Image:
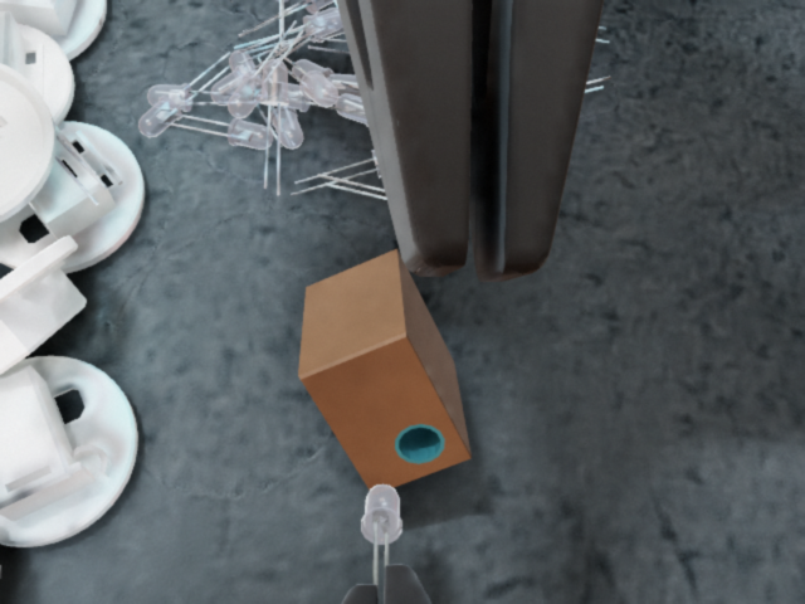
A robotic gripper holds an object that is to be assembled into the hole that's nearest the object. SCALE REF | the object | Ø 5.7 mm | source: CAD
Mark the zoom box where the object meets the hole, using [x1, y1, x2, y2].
[280, 354, 530, 604]
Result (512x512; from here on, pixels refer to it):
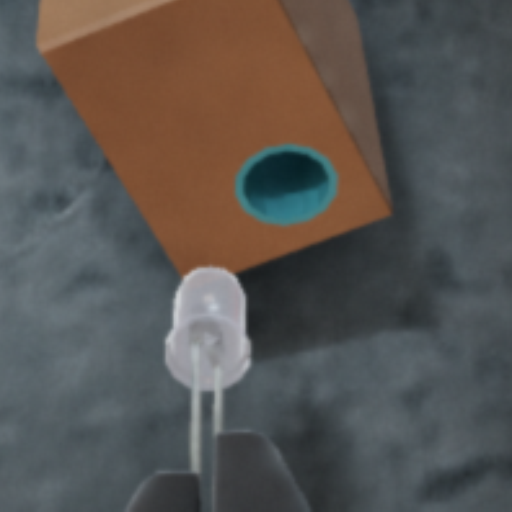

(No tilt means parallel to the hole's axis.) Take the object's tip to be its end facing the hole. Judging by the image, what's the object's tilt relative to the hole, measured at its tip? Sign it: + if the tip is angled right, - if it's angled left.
3°

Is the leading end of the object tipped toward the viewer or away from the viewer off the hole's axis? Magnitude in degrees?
away, 8°

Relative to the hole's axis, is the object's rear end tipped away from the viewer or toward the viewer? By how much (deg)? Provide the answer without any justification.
toward, 8°

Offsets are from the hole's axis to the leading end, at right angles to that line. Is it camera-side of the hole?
No.

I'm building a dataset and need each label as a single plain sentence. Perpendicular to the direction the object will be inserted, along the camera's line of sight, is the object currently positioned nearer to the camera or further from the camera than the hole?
It is positioned further from the camera.

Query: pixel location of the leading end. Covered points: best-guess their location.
(211, 282)

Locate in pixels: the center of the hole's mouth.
(286, 185)

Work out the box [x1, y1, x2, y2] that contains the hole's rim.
[243, 151, 329, 218]

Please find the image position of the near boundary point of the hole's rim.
(284, 151)

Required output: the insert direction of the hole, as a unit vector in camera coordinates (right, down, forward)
[-0.05, -0.50, 0.86]

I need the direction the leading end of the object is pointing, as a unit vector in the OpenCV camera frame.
[0.01, -0.38, 0.93]

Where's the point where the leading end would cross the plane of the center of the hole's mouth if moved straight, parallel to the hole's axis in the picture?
(207, 217)
